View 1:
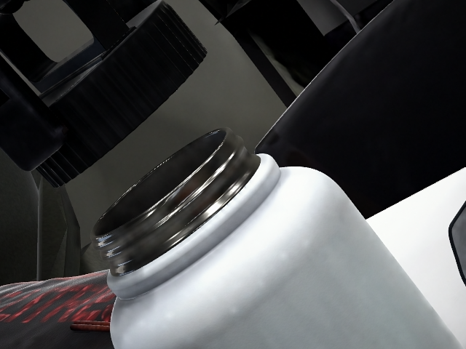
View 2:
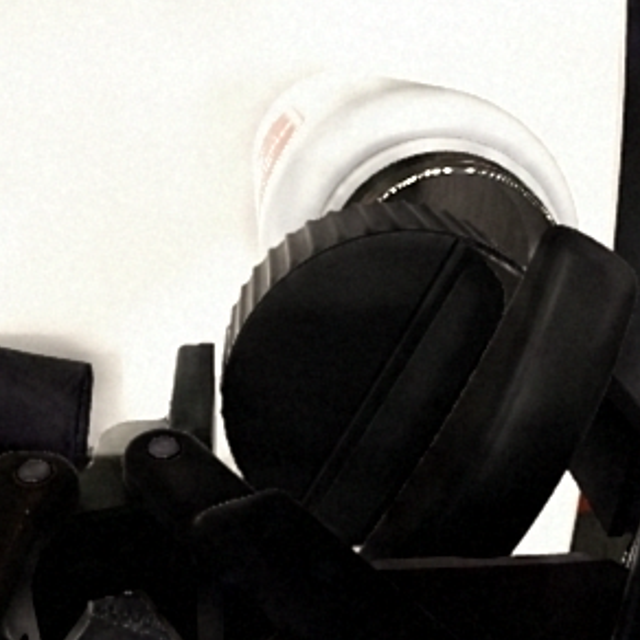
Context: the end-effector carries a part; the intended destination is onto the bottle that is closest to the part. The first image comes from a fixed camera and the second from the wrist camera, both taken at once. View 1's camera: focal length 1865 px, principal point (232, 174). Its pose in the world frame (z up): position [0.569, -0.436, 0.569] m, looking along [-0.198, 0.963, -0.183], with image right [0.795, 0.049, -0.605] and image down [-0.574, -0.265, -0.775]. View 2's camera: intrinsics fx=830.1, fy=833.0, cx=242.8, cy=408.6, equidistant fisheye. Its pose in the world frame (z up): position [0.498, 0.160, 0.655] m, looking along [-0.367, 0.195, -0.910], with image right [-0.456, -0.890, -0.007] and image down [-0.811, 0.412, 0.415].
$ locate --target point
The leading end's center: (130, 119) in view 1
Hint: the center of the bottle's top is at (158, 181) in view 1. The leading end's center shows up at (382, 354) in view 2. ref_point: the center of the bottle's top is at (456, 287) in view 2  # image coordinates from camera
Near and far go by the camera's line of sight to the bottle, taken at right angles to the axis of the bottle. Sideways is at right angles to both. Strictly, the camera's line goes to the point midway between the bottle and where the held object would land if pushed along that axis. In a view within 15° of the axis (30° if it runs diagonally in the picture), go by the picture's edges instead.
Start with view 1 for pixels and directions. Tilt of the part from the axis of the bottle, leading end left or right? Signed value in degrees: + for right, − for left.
4
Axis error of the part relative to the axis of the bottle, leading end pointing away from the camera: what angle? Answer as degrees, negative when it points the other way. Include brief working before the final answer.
If it were straight, the part would be seen about 83° from end-on
It's seen about 84° from end-on
Its tail end leans 84 - 83 = 1° away from the camera, so its leading end points toward the camera
=> -1
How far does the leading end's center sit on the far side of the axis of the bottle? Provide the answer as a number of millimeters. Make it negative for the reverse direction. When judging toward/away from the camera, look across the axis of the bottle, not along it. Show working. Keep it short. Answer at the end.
View 1: leading end at (130, 119), bottle at (158, 181)
View 2: leading end at (382, 354), bottle at (456, 287)
Let g be the gap along the axis, d the offset away from view 1's camera, and s the offset to the right in view 1
s ≈ 5.4 mm
In view 1 it looks 21.9 mm out along the axis: 0.99 g + 0.16 d = 21.9
In view 2 it looks -21.3 mm across the axis (right is positive): -1.0 d + 0.04 s = -21.3
Solving: g = 18.6 mm, d = 21.5 mm
=> 21.5
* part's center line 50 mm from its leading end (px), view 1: (28, 6)
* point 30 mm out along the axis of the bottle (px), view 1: (101, 108)
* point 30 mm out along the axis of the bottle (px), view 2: (491, 330)
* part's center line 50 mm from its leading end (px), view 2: (433, 484)
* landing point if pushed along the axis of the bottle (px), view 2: (370, 326)
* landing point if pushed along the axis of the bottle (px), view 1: (165, 163)
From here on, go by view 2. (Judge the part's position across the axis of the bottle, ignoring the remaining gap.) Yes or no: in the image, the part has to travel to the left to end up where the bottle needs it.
No
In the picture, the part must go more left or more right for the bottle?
More right
